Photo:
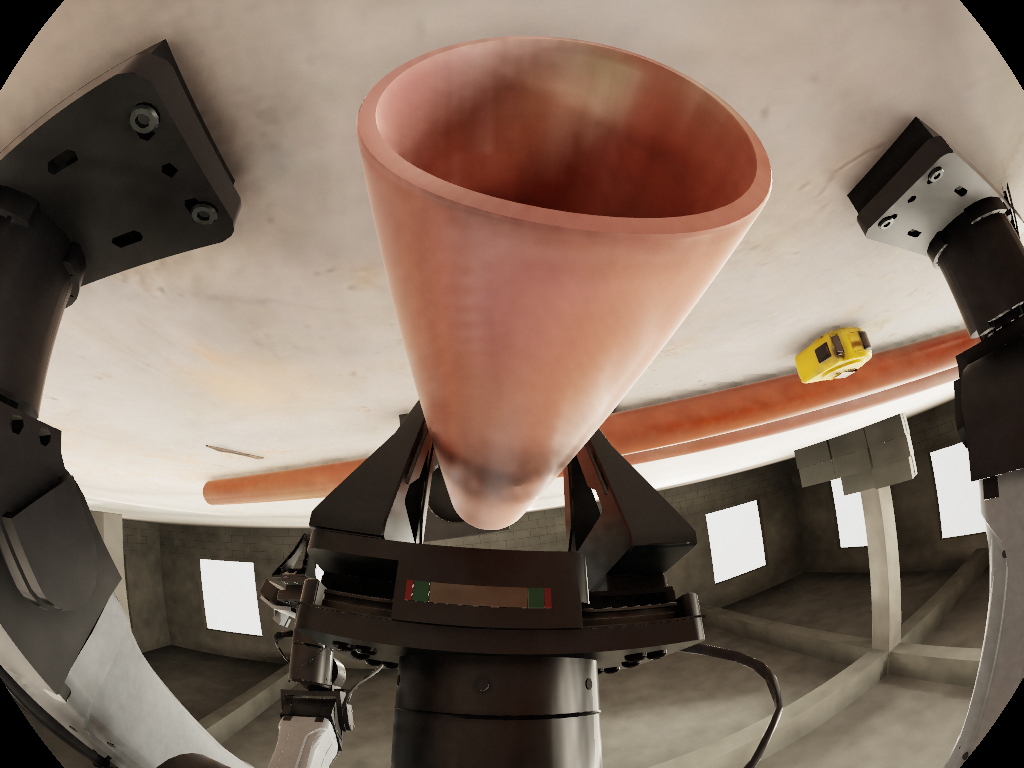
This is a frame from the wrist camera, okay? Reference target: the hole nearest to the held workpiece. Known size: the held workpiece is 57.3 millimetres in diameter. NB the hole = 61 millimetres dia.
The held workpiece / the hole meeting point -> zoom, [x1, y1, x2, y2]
[340, 340, 600, 600]
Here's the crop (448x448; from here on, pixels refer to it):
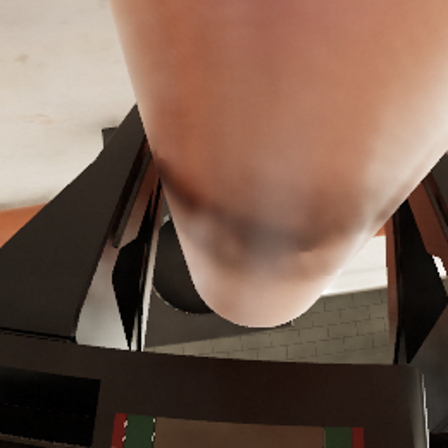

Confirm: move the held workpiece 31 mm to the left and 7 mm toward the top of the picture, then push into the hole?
No. Tilt the held workpiece's tail end 6 degrees toward the bottom of the picture, pivoting on its leading end. Then make that move, and guide it straight in.

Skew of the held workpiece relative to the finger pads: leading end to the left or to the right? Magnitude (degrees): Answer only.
0 degrees

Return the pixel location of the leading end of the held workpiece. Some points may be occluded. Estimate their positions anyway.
(259, 258)

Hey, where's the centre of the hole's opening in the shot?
(198, 259)

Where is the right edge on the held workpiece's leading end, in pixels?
(329, 258)

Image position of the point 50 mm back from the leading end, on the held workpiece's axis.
(264, 230)

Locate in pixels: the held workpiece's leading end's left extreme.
(188, 256)

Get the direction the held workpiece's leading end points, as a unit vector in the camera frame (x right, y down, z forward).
[-0.09, 0.43, 0.90]

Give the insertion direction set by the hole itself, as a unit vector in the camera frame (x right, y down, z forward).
[-0.07, 0.33, 0.94]

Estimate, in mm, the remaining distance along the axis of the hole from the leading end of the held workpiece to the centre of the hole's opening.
Unclear from nearly end-on: about 79 to 119 mm. A look from the side would settle it.

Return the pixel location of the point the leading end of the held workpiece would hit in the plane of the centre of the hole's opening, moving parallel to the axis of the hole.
(255, 273)

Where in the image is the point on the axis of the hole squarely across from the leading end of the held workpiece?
(182, 239)
